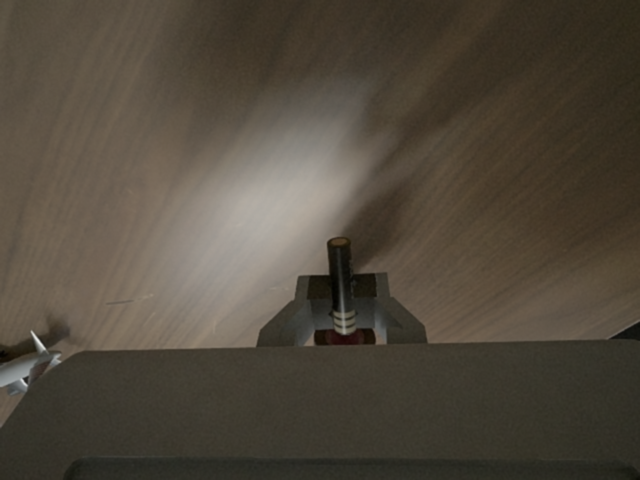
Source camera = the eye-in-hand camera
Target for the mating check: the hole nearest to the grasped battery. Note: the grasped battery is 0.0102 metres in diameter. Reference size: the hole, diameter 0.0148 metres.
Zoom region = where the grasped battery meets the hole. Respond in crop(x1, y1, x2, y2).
crop(270, 260, 410, 400)
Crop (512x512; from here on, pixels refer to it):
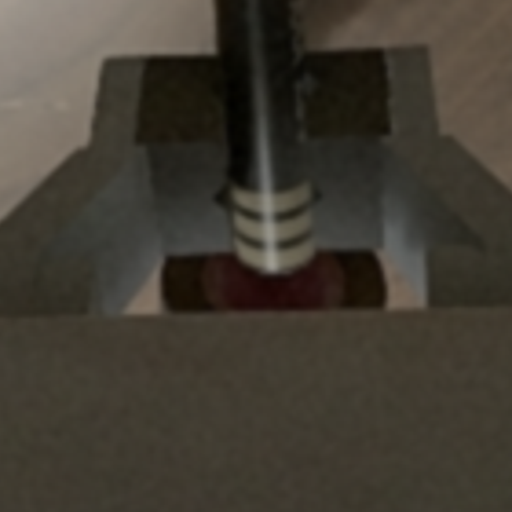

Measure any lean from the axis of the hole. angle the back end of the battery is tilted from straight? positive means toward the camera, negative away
-10°

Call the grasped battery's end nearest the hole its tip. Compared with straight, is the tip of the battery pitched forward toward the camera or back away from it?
The tip is pitched forward toward the camera.

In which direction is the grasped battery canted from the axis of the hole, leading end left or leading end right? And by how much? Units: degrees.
7° right

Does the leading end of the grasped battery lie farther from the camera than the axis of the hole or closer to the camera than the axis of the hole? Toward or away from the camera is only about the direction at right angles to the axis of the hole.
Closer
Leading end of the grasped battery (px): (277, 256)
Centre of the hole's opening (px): (273, 279)
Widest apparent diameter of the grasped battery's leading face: 82 px
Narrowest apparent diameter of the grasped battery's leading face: 50 px
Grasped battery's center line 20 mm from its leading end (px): (266, 119)
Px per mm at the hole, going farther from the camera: 5.8
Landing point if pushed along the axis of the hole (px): (274, 300)
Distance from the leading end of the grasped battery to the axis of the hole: 3.6 mm
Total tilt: 12°
